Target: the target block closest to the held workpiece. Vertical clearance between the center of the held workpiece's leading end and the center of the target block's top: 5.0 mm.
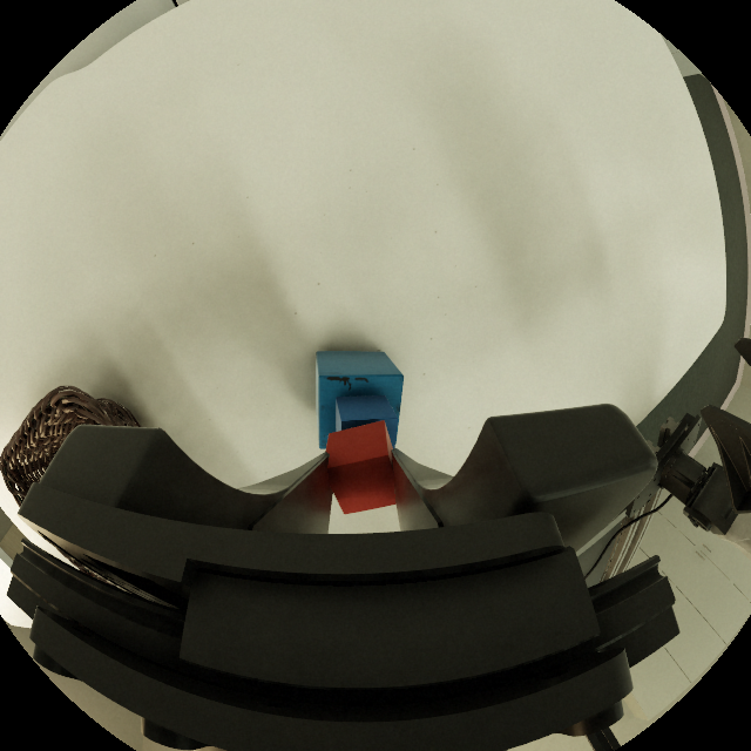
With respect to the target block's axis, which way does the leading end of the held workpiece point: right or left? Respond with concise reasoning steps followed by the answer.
Leading end at (364, 449)
20 mm back along its center line: (364, 475)
If it were straight, that would be at (372, 474)
The difference has a component of 7.5 px left
At about 2.2 px/mm, that's 7.5 / 2.2 = 3.4 mm
Its rear end leans asin(3.4 / 20) = 10° that way, so its leading end points right
Answer: right

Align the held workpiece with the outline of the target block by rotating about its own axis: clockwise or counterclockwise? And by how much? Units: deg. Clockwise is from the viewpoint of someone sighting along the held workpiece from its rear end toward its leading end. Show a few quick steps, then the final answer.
Across its leading end, its midline runs from (337, 455) to (391, 443)
Matched to the target block, that would run from (336, 448) to (392, 450)
So it's rolled about 18° counterclockwise
Answer: clockwise, 18°
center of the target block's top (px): (369, 443)
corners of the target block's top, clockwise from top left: (340, 420), (398, 417), (394, 463), (341, 468)
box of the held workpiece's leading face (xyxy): [328, 419, 398, 476]
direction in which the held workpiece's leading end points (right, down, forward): [-0.03, -0.36, 0.93]
